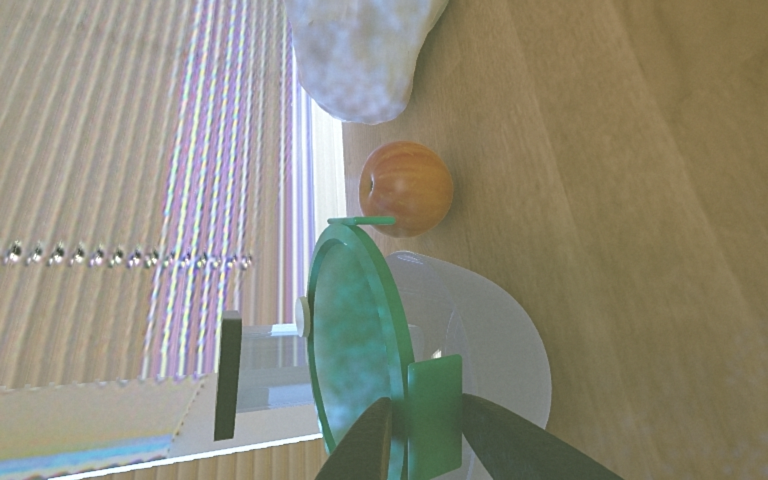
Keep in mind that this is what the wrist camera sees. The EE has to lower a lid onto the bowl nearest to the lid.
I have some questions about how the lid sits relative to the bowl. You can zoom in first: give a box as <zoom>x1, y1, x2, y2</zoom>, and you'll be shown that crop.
<zoom>120, 20, 580, 480</zoom>
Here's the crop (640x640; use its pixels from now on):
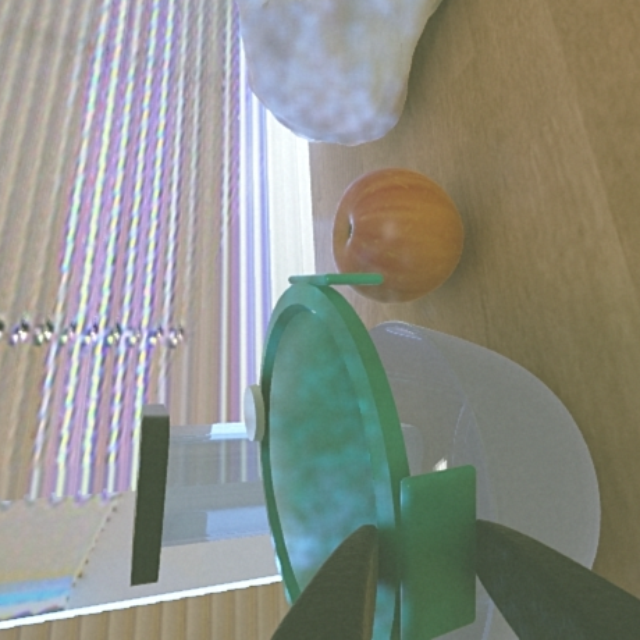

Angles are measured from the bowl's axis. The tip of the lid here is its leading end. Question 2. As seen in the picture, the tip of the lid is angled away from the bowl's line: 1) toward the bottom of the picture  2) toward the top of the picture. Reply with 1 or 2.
2

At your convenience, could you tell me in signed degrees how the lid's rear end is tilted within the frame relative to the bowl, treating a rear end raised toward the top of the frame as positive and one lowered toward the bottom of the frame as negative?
-5.7°

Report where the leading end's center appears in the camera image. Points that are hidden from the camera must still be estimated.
(360, 457)

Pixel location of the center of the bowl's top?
(384, 492)

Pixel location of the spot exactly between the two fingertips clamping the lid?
(423, 543)

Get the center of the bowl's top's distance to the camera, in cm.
21.1 cm

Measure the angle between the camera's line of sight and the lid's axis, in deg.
66.2°

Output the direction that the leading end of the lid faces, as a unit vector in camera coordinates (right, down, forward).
[0.90, -0.03, 0.44]

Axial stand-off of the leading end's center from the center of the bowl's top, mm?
9.2 mm

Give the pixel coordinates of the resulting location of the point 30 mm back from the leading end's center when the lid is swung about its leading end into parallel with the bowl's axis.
(288, 462)

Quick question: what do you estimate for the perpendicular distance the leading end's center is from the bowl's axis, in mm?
13.9 mm
